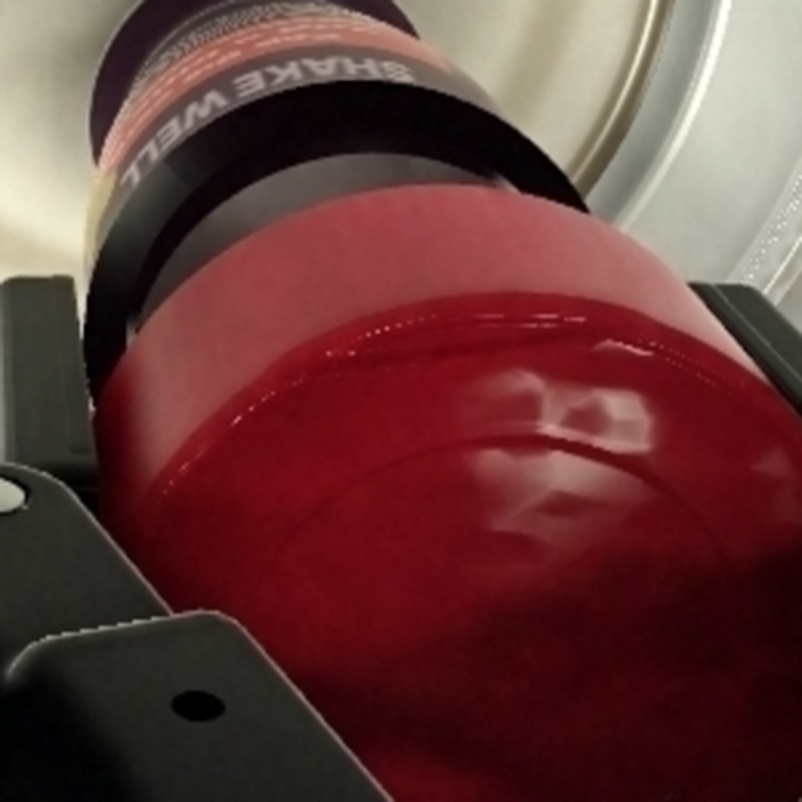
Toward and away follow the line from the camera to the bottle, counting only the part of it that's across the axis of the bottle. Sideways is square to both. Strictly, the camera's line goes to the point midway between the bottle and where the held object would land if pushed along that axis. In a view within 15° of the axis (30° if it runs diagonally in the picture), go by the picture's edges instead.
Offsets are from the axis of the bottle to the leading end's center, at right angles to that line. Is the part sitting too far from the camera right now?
No
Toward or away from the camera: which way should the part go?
Away from the camera
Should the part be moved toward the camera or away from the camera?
away from the camera
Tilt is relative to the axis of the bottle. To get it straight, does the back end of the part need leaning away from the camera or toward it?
Toward the camera
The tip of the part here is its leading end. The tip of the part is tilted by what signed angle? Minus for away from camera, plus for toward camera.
+5°
